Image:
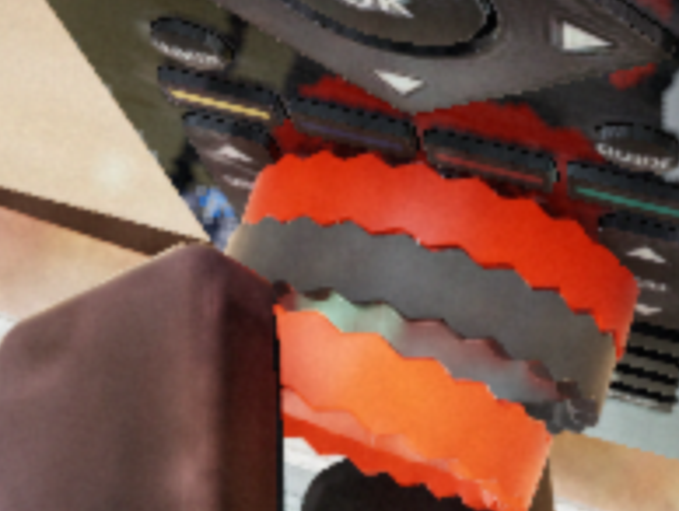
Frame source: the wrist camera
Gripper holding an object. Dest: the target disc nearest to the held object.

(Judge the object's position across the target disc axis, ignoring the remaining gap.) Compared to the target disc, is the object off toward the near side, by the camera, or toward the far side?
Toward the near side, 9 mm.
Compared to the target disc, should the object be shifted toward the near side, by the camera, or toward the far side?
Toward the far side, 9 mm.
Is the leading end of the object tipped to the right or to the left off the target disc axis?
right
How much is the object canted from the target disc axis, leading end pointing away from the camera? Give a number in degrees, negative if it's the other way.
-4
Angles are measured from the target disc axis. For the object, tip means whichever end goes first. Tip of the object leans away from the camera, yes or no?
No
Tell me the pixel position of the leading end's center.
(348, 357)
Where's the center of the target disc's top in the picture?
(399, 367)
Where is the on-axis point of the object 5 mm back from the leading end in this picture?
(324, 418)
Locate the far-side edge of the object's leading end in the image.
(344, 383)
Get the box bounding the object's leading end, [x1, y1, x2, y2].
[147, 267, 554, 440]
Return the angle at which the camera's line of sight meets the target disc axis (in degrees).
78 deg
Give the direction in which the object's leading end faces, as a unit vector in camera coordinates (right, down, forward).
[0.37, -0.91, 0.21]
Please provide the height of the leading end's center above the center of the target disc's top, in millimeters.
2 mm
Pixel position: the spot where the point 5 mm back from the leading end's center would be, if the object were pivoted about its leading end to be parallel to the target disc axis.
(328, 419)
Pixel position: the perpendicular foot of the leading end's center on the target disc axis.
(391, 394)
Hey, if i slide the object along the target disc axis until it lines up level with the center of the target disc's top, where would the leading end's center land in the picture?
(357, 328)
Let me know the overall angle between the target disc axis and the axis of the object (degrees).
6 deg
